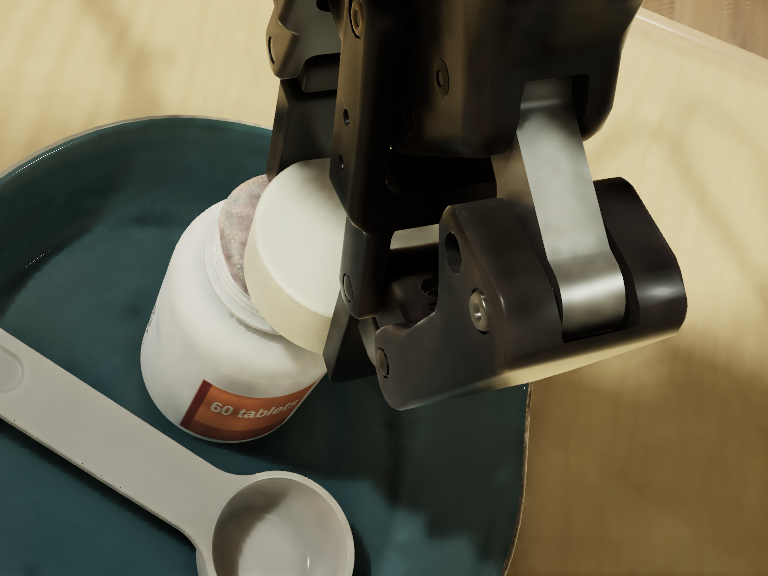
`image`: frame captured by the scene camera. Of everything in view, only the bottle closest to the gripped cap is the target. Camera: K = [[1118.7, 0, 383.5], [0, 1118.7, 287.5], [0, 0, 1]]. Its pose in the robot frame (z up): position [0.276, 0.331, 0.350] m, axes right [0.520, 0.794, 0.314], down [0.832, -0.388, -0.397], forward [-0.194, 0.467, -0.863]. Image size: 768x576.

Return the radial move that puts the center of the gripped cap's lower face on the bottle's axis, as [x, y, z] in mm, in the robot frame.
[-12.4, -3.0, 0.0]
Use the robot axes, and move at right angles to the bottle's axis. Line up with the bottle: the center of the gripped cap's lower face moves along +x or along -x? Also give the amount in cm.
-x, 1.24 cm
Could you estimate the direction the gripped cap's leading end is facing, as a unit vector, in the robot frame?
[0.13, 0.01, -0.99]
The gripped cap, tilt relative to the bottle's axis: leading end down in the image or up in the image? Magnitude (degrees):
down, 6°
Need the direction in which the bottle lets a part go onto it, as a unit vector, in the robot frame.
[0.00, 0.00, -1.00]
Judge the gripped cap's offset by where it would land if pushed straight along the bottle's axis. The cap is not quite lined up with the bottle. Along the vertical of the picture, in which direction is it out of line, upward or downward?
Downward
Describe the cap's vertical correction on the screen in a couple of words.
Move it up
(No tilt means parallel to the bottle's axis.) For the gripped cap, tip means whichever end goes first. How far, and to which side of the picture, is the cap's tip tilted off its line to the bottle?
5° to the right
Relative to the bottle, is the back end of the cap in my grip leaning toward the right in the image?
No
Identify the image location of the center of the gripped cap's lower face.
(339, 272)
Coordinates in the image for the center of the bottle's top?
(296, 240)
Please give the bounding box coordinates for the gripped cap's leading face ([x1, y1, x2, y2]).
[243, 193, 431, 358]
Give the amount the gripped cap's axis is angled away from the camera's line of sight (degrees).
33°
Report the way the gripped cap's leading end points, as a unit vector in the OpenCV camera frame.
[-0.23, 0.50, 0.84]
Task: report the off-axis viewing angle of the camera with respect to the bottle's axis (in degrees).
30°
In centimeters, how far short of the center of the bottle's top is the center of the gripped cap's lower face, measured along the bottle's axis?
0.39 cm
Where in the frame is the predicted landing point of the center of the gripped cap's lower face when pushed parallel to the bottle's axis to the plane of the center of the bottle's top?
(334, 279)
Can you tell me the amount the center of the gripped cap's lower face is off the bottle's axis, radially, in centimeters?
1.28 cm
